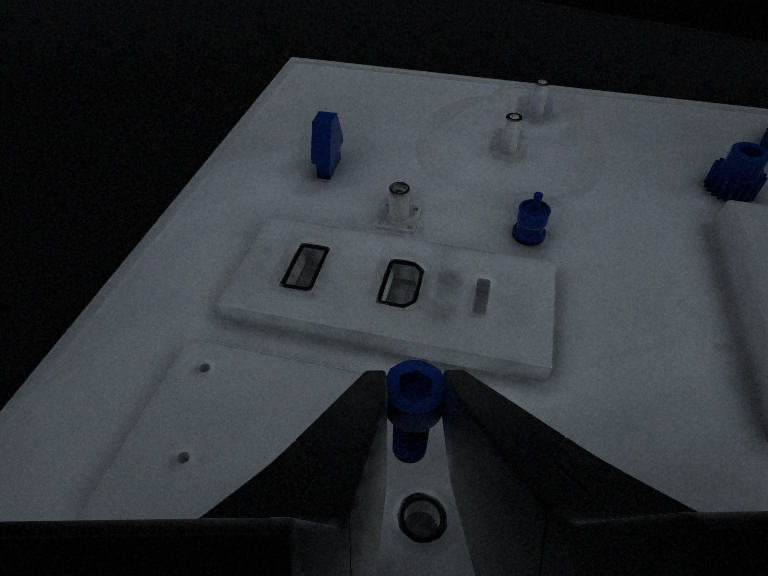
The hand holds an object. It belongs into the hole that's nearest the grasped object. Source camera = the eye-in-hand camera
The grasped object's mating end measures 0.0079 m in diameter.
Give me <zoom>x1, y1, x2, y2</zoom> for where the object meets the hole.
<zoom>300, 356, 520, 576</zoom>
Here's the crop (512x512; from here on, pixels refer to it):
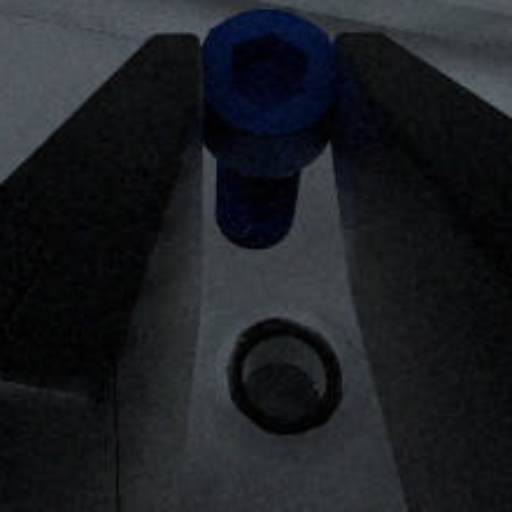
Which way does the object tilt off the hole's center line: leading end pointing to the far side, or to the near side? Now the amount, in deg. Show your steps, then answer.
If it were straight, the object would be seen about 26° from end-on
It's seen about 25° from end-on
Its top leans 26 - 25 = 1° to the near side, so its leading end points to the far side
Answer: far side, 1 degree
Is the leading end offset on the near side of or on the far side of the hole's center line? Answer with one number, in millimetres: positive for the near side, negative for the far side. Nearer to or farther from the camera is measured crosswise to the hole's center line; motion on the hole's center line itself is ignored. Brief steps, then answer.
Leading end at (254, 213), hole at (284, 375)
Gap along the axis ≈ 24.1 mm
Pushed straight in, it lands at (247, 310)
Its miss has a component of 58.8 px to the far side
Scale that way ≈ 8.89 px/mm
Offset = 58.8 / 8.89 = 6.6 mm
Answer: -6.6
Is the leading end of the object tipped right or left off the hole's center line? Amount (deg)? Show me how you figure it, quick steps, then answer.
Leading end at (254, 213)
20 mm back along its center line: (263, 114)
If it were straight, that would be at (262, 109)
The difference has a component of 2.4 px right
At about 11.33 px/mm, that's 2.4 / 11.33 = 0.2 mm
Its top leans asin(0.2 / 20) = 1° that way, so its leading end points left
Answer: left, 1 degree
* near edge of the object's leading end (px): (250, 251)
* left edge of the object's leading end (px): (214, 208)
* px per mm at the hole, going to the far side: 9.2
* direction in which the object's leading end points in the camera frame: [-0.01, 0.66, 0.75]
